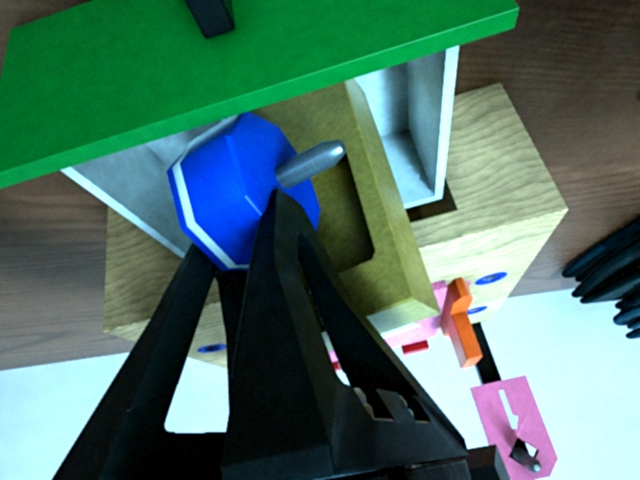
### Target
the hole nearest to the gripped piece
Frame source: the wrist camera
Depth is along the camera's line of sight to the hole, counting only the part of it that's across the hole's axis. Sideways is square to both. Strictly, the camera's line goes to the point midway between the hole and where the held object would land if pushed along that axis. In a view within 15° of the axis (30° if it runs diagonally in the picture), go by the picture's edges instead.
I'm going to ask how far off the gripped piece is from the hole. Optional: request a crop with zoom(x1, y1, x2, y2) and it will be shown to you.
zoom(170, 70, 460, 360)
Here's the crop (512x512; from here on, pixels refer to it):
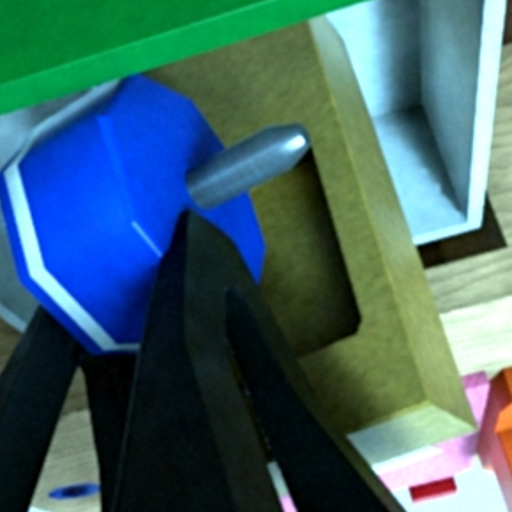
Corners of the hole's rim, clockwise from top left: x=184, y=187, x=304, y=119, x=365, y=330, x=223, y=389

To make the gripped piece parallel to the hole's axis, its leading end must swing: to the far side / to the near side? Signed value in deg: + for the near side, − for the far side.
12

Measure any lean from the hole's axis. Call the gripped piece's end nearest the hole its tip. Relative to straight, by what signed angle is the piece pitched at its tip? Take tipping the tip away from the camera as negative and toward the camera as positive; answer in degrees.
-12°
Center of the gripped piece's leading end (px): x=204, y=233

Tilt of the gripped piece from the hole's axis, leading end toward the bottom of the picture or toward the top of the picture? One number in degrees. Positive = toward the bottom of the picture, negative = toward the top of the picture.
-10

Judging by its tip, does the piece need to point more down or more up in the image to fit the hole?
down
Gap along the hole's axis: 3.2 mm

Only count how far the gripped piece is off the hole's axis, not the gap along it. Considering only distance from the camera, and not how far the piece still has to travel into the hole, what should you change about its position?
Move it closer to the camera
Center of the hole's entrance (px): x=264, y=250
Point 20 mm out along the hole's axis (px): x=208, y=212

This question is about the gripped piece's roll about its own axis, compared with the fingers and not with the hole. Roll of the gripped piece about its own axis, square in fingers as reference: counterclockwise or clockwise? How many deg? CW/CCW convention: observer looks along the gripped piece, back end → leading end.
1 degree clockwise

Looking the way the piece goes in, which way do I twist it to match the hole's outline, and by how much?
Counterclockwise, 2°

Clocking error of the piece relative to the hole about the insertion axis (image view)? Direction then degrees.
CW 2 deg
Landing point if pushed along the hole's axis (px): x=213, y=238
